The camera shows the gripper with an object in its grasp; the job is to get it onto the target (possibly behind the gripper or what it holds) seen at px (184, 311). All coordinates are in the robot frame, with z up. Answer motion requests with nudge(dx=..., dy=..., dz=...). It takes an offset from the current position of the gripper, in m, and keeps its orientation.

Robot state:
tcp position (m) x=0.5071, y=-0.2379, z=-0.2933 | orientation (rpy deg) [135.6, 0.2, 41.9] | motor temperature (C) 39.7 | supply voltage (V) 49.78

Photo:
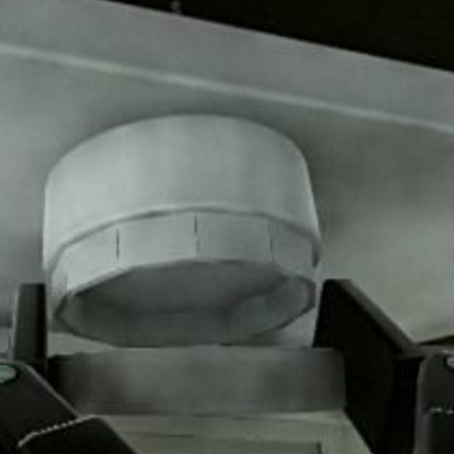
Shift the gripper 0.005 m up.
nudge(dx=0.0000, dy=0.0000, dz=0.0050)
